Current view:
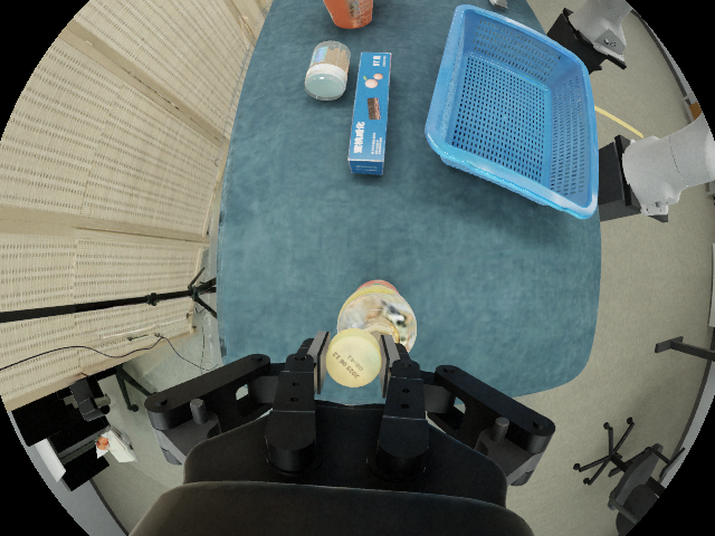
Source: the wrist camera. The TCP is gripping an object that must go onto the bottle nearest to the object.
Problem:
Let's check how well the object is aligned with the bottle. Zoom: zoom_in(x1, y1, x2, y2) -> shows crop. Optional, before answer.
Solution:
zoom_in(310, 290, 450, 430)
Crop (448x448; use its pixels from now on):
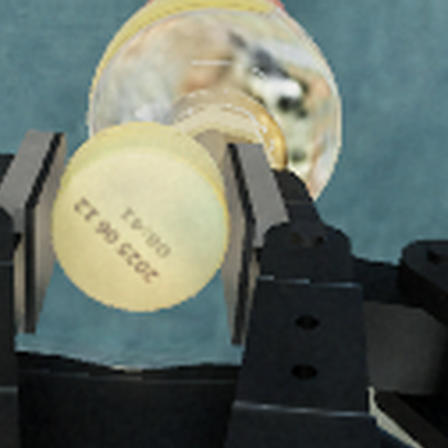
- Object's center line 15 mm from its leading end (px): [139, 230]
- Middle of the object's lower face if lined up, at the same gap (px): [214, 206]
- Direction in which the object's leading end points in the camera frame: [0.01, 0.00, 1.00]
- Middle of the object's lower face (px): [141, 201]
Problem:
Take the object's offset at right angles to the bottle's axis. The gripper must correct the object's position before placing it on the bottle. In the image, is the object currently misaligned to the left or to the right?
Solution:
To the left
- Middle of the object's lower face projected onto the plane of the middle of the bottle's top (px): [148, 176]
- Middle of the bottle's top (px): [214, 181]
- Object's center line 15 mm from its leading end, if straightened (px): [134, 230]
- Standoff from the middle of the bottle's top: 16 mm
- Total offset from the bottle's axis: 13 mm
